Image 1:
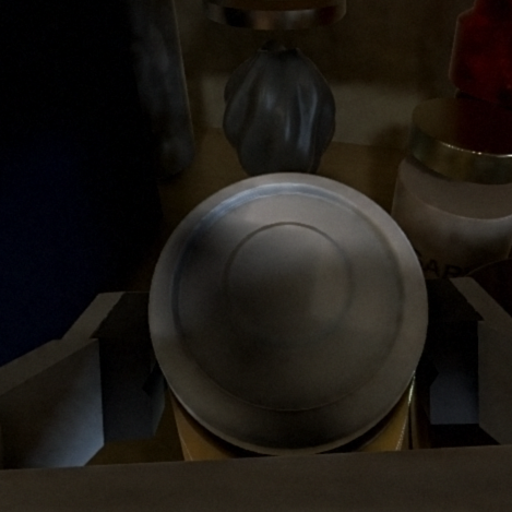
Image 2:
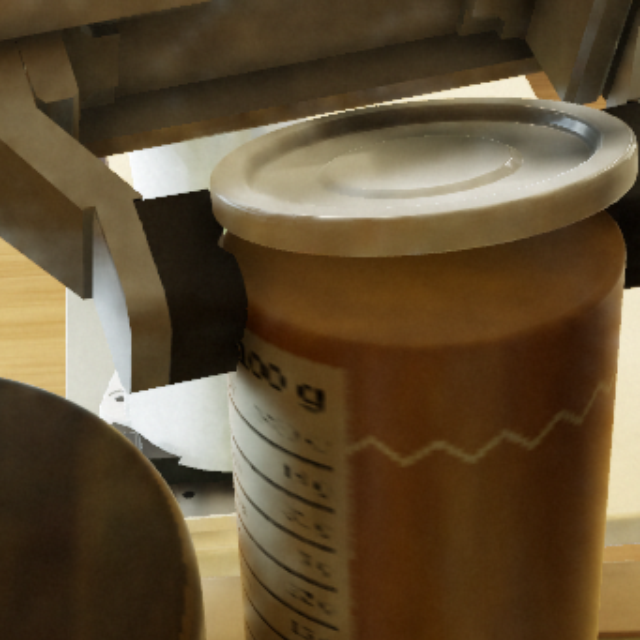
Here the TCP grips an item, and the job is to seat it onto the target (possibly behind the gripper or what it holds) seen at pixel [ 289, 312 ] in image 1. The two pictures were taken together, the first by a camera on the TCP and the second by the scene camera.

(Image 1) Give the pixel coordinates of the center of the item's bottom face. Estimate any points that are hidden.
(287, 284)

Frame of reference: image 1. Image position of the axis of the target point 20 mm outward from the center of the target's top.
(287, 234)

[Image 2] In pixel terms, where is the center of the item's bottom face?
(419, 187)

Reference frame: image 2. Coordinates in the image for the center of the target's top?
(417, 241)

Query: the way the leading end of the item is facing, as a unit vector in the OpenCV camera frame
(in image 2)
[0.15, 0.92, 0.37]

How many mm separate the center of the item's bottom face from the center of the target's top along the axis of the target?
7.4 mm

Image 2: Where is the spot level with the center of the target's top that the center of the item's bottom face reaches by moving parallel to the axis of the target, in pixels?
(419, 242)

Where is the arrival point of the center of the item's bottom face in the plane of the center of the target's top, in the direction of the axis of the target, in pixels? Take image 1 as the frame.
(288, 311)

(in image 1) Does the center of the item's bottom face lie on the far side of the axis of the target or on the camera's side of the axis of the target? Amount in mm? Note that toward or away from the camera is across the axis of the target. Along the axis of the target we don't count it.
0.2 mm to the far side

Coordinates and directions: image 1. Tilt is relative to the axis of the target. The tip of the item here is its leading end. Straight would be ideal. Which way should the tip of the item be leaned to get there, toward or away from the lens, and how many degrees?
Toward the lens, 11°

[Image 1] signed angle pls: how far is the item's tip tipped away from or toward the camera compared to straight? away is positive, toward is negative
+11°

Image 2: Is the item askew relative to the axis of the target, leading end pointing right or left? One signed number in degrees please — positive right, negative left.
4
